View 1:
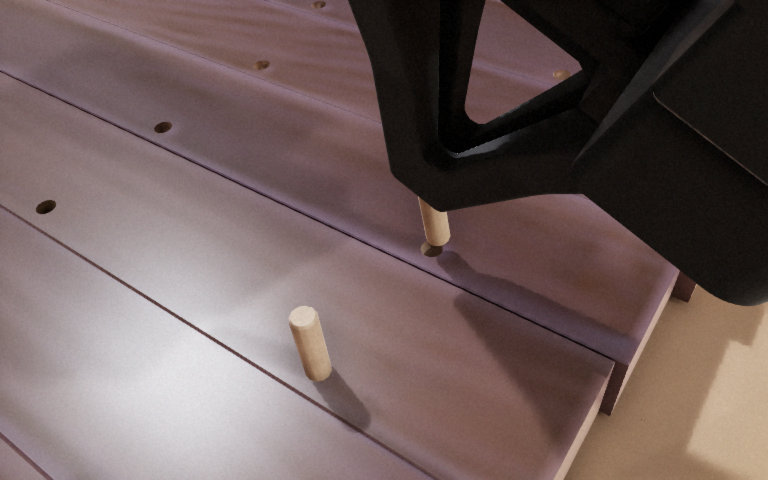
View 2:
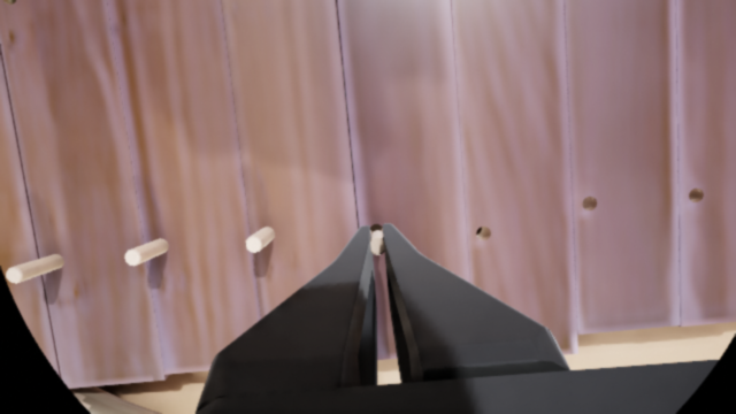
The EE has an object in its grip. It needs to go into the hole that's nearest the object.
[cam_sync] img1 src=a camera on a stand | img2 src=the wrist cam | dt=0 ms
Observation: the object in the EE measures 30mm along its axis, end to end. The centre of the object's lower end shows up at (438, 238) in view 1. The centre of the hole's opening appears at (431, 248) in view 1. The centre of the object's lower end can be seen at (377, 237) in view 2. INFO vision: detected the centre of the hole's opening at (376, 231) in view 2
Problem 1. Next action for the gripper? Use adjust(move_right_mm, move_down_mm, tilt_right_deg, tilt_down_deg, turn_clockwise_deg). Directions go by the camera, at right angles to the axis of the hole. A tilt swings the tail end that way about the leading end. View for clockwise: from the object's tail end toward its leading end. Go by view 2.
adjust(-0.4, -1.7, 2, 6, 0)
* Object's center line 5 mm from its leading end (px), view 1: (435, 223)
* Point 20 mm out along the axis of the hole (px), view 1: (429, 187)
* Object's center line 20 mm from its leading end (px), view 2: (377, 242)
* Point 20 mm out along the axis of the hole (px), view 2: (377, 241)
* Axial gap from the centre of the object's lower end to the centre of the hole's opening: 4.2 mm
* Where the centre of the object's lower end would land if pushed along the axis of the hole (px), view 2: (377, 235)
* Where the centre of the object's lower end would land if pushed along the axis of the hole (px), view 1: (438, 250)
